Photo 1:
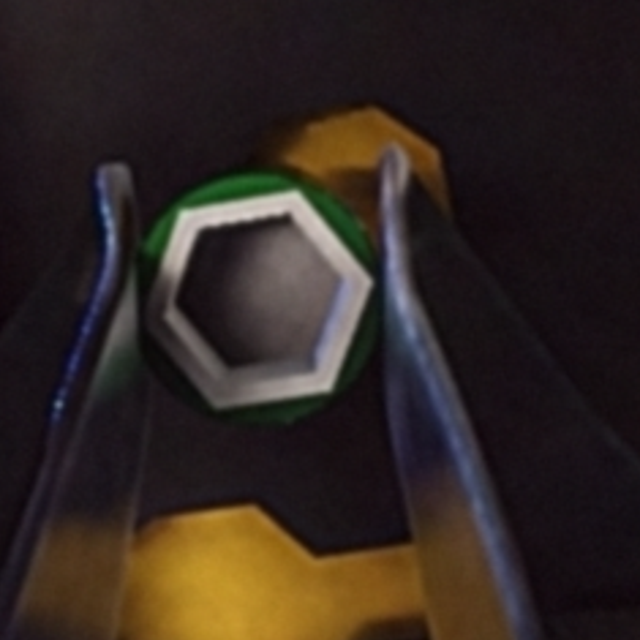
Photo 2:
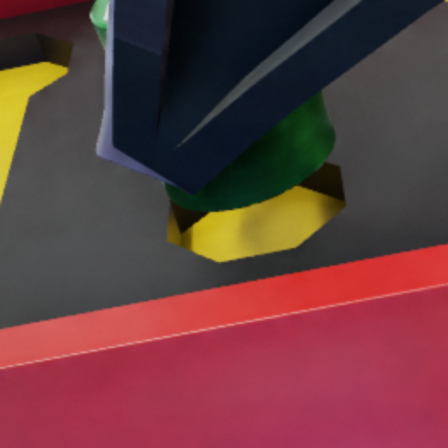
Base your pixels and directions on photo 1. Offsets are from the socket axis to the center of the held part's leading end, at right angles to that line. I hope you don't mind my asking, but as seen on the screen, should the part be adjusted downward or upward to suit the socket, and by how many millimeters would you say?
Upward, 3 mm
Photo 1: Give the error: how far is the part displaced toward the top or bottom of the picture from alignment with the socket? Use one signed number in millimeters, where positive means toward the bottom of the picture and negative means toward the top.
+3 mm
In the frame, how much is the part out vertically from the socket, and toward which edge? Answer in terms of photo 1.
3 mm, toward the bottom edge
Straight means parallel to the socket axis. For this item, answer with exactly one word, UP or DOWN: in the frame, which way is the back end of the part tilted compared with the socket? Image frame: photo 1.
UP
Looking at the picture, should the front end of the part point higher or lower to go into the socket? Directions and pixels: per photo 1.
higher
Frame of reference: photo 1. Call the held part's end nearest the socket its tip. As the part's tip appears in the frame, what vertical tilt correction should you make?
Tip tilted up
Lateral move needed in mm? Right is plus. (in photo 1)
8 mm
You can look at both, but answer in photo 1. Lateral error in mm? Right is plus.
-8 mm
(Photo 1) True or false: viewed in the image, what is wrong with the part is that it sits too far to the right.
False
